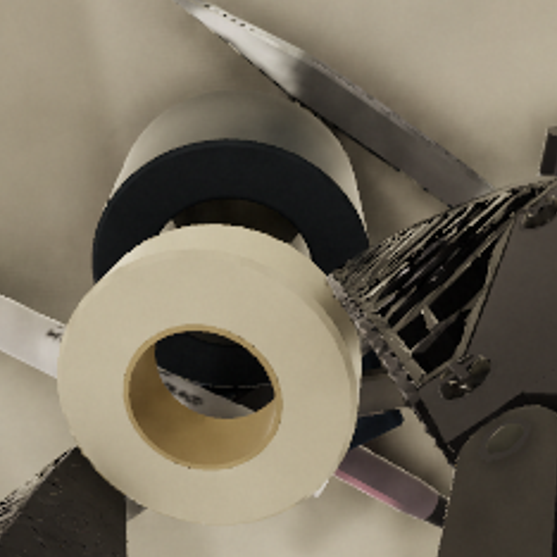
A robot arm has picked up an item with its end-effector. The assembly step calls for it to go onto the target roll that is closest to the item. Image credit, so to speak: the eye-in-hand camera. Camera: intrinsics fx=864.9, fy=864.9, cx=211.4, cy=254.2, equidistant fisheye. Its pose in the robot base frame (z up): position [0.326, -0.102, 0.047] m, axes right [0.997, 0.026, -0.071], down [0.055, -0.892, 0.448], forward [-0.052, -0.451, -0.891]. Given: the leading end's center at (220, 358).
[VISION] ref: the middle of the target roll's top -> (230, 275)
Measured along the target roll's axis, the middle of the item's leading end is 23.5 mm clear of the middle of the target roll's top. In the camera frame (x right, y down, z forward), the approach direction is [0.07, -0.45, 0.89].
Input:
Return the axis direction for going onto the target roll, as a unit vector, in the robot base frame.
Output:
[0.00, 0.00, -1.00]

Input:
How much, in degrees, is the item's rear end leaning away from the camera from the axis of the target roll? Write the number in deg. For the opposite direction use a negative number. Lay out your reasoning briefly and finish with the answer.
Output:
If it were straight, the item would be seen about 34° from end-on
It's seen about 26° from end-on
Its rear end leans 34 - 26 = 8° towards the camera, so its leading end points away from the camera
Final answer: -8

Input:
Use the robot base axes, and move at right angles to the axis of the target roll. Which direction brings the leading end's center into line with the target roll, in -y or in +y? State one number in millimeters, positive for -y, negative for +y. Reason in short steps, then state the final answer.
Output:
Move right ≈ 0.0 mm, along [1.00, -0.06, 0.00]
Move away from the camera ≈ -3.5 mm, along [-0.06, -1.00, 0.00]
y: 0.0 × -0.06 + -3.5 × -1.0 = 3.5 mm
Final answer: -3.5

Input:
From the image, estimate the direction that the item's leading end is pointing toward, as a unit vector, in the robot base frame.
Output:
[0.13, -0.17, -0.98]

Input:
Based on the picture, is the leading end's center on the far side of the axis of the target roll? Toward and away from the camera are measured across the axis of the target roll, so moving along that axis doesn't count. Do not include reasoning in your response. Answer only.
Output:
yes

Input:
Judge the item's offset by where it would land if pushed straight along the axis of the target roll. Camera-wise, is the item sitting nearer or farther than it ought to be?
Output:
farther

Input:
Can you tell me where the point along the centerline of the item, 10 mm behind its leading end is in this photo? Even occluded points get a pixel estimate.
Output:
(209, 383)

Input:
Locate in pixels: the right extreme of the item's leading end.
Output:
(359, 381)

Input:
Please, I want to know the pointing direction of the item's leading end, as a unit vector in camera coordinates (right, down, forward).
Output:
[0.19, -0.28, 0.94]
